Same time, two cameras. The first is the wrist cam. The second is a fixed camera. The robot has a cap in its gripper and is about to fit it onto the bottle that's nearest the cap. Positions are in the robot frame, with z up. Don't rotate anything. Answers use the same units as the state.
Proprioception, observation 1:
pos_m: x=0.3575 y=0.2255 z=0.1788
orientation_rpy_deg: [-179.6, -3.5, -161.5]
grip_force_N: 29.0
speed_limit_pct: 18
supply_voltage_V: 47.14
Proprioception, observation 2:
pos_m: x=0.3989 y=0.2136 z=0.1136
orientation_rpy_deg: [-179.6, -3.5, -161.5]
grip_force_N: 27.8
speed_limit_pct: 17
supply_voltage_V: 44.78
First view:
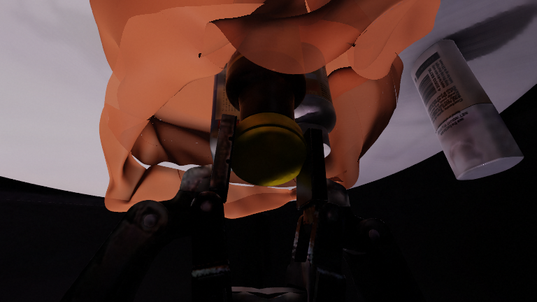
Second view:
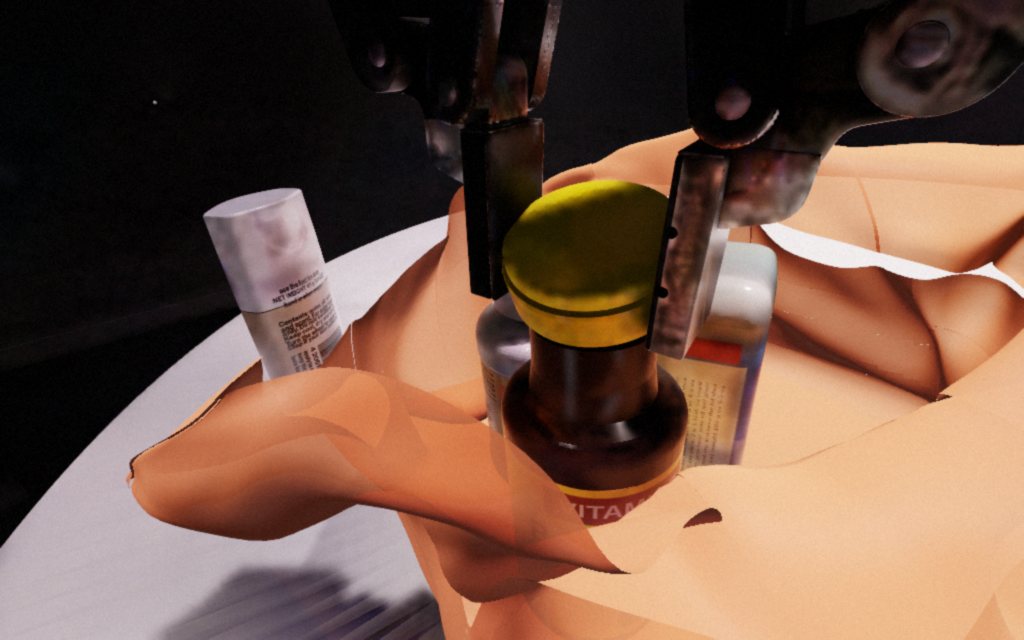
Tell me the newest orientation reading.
[-179.6, -3.5, -161.5]
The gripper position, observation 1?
x=0.3575 y=0.2255 z=0.1788
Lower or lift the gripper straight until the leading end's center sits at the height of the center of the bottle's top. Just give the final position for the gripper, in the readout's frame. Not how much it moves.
x=0.3989 y=0.2136 z=0.1037
